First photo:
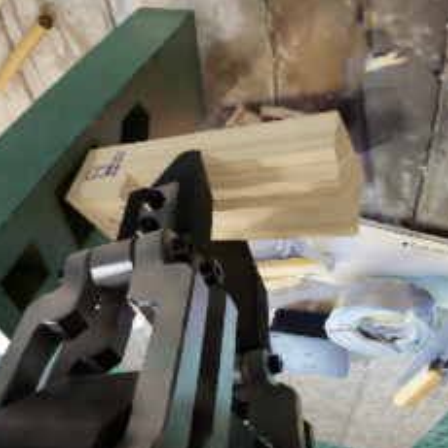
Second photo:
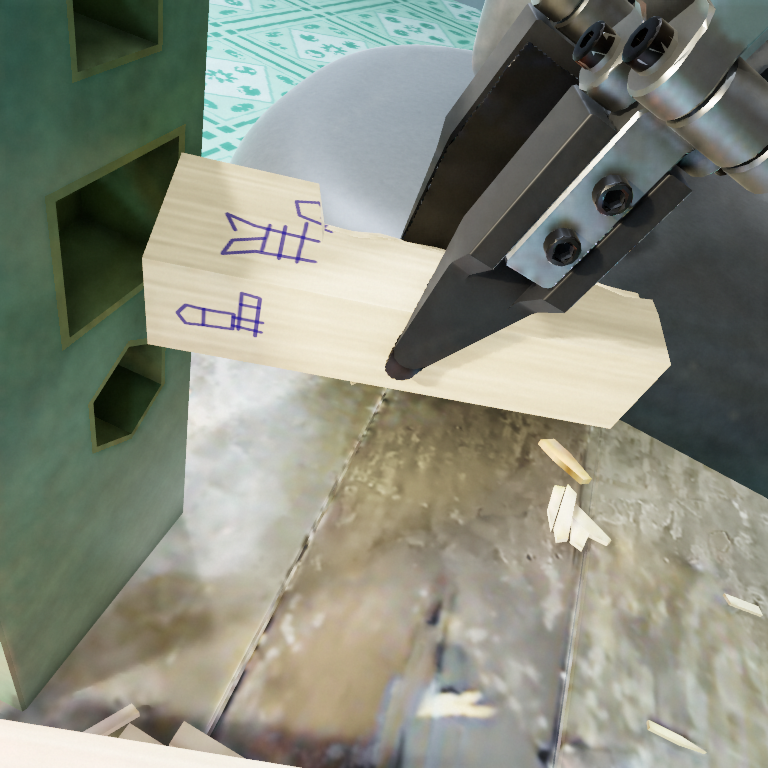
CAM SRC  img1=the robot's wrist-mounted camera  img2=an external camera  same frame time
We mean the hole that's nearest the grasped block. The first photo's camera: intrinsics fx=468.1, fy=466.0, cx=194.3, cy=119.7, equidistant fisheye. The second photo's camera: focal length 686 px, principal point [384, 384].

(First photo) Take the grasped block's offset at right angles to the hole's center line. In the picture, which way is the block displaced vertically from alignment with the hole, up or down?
Up

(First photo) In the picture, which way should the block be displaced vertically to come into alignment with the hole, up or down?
Down

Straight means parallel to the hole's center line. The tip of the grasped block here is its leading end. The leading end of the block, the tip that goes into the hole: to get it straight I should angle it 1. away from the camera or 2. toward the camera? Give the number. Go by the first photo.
2

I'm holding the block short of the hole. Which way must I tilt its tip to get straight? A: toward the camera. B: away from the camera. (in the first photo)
A

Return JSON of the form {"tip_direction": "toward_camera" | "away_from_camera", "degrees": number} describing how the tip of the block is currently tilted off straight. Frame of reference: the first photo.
{"tip_direction": "away_from_camera", "degrees": 16}

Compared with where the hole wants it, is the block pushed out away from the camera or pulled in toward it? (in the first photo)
Pulled in

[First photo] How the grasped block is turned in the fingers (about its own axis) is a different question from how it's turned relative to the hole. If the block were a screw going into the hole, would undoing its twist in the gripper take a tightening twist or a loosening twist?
It would take a tightening twist of 11 degrees.

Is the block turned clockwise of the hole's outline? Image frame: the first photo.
No.

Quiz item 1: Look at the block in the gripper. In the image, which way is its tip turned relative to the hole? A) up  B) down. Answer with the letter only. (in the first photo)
B
